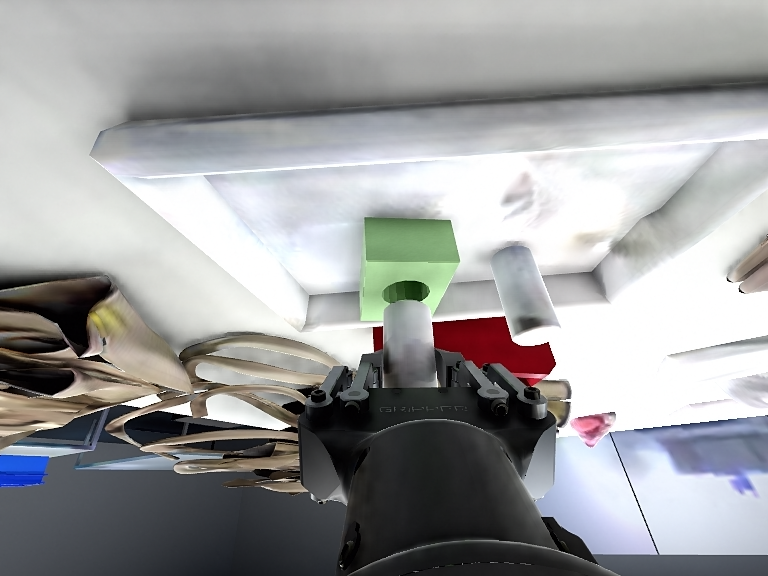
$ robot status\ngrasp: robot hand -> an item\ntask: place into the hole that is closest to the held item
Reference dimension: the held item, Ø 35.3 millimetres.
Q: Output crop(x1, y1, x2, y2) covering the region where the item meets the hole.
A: crop(330, 200, 510, 380)
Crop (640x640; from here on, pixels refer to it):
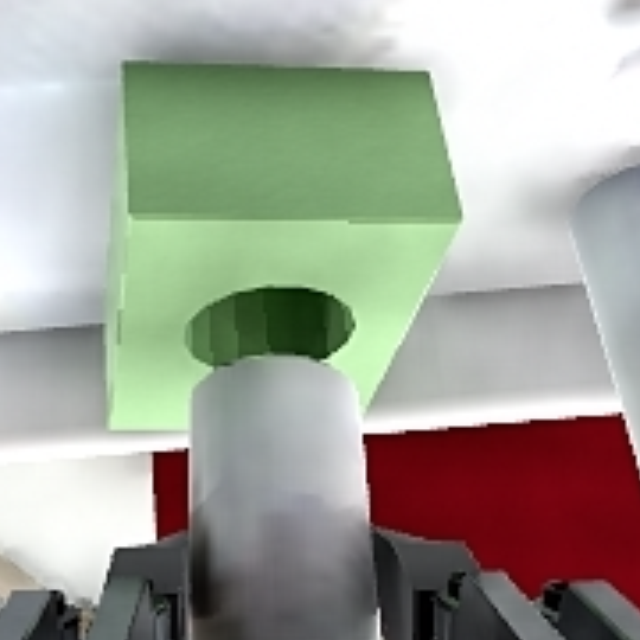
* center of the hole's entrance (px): [269, 333]
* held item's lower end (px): [272, 390]
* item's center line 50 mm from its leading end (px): [284, 623]
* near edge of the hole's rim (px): [264, 286]
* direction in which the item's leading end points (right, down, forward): [-0.01, -0.85, 0.53]
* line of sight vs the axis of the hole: 59°
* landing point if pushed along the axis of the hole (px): [265, 329]

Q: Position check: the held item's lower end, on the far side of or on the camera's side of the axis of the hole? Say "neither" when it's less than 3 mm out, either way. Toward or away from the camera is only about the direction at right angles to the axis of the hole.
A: neither

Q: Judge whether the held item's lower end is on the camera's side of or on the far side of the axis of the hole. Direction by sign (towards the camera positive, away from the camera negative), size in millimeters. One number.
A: 1.9

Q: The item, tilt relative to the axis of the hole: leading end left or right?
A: right

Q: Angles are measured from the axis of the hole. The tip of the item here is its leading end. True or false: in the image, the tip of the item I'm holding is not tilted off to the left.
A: True
